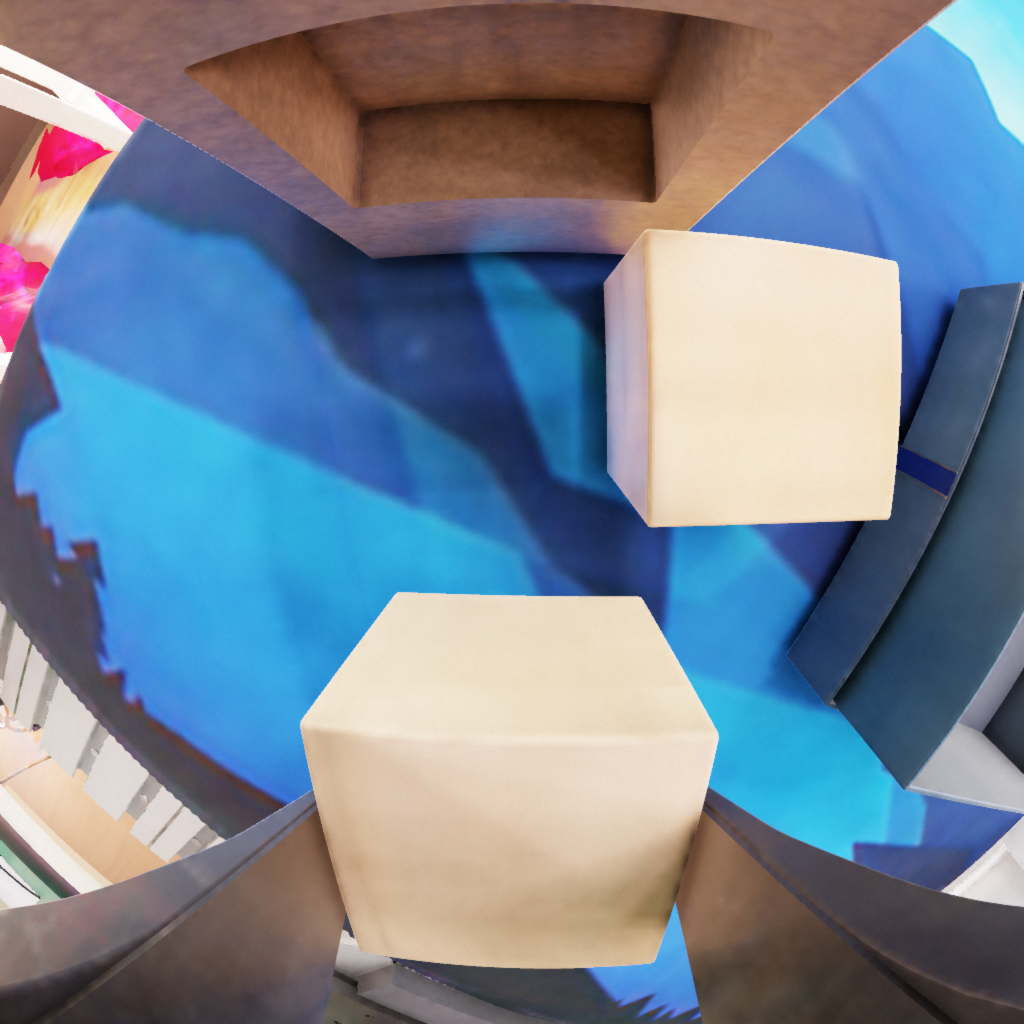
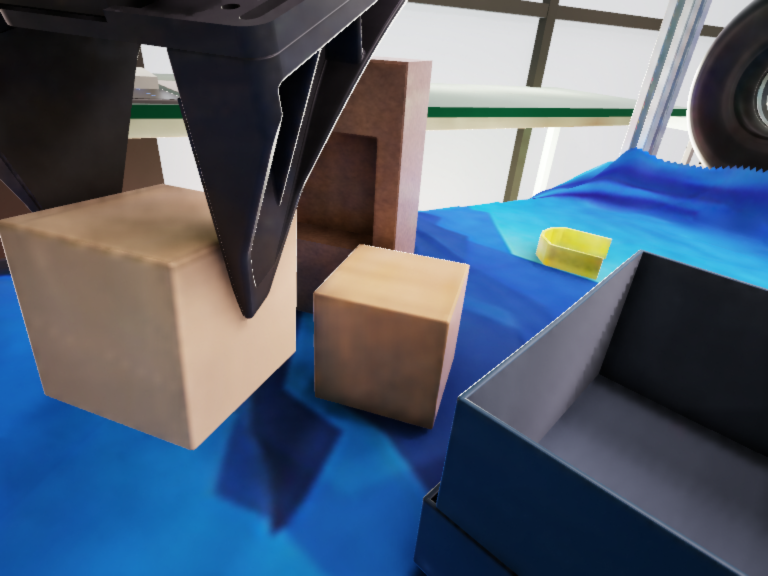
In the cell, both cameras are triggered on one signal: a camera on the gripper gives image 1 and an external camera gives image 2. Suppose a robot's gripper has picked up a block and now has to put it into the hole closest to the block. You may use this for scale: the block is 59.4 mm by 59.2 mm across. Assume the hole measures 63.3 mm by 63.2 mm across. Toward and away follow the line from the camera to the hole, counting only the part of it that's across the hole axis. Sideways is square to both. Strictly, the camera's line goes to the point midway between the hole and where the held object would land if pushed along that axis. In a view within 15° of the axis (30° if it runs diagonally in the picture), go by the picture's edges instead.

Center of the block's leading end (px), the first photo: [513, 647]
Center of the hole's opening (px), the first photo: [488, 132]
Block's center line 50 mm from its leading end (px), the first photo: [511, 840]
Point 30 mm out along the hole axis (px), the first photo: [487, 321]
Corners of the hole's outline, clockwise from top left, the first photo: [179, 69], [778, 33], [655, 203], [354, 208]
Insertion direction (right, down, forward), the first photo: [0.00, -0.97, -0.25]
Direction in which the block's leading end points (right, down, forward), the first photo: [0.01, -0.98, -0.18]
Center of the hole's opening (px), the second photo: [320, 190]
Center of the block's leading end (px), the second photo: [231, 269]
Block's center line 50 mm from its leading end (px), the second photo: [126, 325]
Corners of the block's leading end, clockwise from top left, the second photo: [161, 182], [298, 208], [296, 351], [177, 317]
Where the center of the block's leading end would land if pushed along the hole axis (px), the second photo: [326, 207]
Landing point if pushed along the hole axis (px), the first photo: [515, 155]
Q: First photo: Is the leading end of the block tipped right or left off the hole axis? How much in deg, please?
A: 0 deg
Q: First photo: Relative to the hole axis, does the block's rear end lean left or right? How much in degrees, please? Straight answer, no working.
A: 0 deg
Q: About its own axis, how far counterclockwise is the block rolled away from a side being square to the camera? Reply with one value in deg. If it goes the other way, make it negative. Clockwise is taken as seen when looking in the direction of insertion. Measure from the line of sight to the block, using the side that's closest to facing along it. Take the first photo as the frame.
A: +2
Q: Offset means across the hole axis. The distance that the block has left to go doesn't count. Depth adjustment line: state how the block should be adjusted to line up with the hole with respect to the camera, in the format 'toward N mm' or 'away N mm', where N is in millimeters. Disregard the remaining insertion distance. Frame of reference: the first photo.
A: toward 8.8 mm
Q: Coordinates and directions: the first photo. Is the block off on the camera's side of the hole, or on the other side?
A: the other side
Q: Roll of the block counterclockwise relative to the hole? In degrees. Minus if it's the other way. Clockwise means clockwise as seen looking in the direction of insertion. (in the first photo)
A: 0
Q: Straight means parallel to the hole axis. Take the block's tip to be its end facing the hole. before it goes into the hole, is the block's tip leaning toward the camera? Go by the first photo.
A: no
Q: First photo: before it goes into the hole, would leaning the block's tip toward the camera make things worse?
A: no
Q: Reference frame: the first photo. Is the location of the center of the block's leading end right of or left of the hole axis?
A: Right
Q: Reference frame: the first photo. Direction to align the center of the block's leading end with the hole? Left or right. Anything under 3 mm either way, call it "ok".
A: Left
